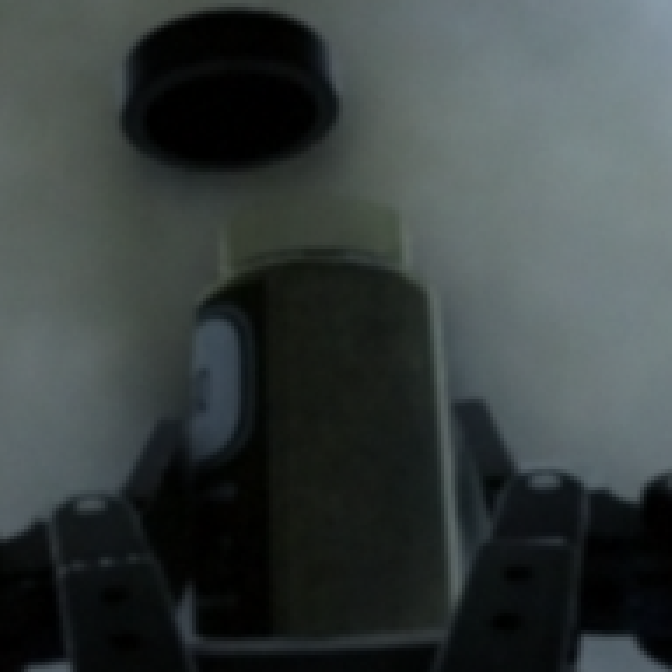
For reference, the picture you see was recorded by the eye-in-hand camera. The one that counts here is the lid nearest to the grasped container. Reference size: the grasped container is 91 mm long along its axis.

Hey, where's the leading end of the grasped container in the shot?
(314, 234)

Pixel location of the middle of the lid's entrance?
(231, 120)

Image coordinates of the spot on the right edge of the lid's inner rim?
(318, 110)

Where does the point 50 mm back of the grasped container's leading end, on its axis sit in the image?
(323, 501)

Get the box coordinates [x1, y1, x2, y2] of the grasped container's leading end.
[223, 193, 407, 267]

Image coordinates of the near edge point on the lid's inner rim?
(222, 71)

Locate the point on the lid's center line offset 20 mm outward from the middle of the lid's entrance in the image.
(239, 210)

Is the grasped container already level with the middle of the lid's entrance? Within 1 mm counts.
no

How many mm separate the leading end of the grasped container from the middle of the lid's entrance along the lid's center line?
26.7 mm

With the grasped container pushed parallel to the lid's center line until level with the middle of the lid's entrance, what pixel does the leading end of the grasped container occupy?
(298, 112)

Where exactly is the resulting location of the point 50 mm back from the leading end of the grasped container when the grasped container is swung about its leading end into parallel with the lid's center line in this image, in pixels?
(352, 498)

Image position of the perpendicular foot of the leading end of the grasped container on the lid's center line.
(242, 242)
